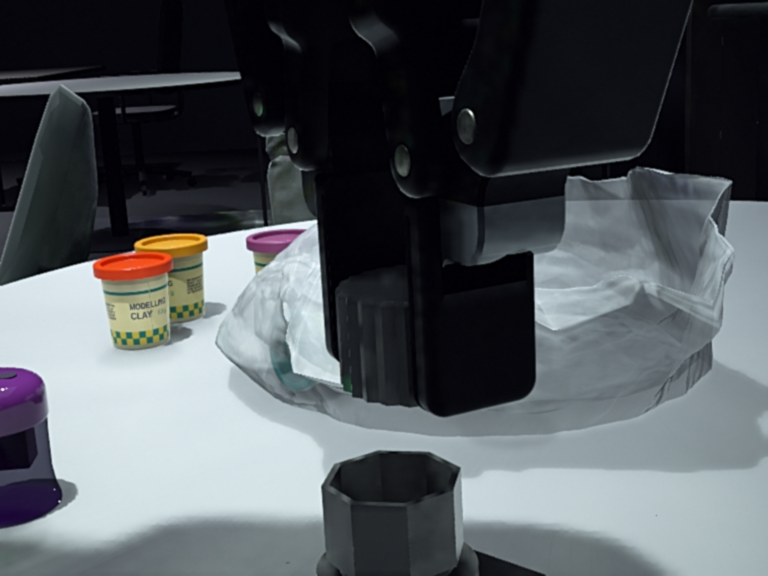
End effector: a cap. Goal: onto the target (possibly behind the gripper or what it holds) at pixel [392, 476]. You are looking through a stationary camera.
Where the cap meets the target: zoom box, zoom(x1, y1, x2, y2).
zoom(240, 186, 630, 576)
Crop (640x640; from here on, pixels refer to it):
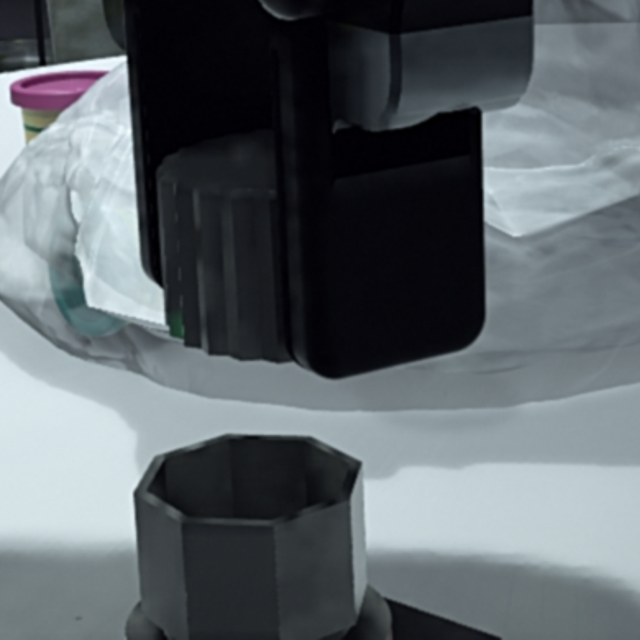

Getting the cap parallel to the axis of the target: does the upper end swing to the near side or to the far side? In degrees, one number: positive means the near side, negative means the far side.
1

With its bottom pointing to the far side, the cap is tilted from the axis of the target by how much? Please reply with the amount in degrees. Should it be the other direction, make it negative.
-1

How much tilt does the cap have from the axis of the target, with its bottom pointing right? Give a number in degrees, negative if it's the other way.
1

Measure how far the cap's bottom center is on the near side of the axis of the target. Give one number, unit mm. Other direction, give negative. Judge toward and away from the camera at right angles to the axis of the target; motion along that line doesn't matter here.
1

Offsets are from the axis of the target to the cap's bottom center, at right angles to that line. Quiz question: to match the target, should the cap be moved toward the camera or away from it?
Away from it

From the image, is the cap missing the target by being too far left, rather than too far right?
No

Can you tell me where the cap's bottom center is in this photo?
[308, 314]

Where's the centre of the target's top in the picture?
[249, 476]

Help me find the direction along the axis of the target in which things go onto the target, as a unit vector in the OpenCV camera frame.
[0.05, 0.97, 0.24]

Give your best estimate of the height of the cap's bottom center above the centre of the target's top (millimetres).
20 mm

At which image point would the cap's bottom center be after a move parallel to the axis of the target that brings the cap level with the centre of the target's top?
[316, 477]
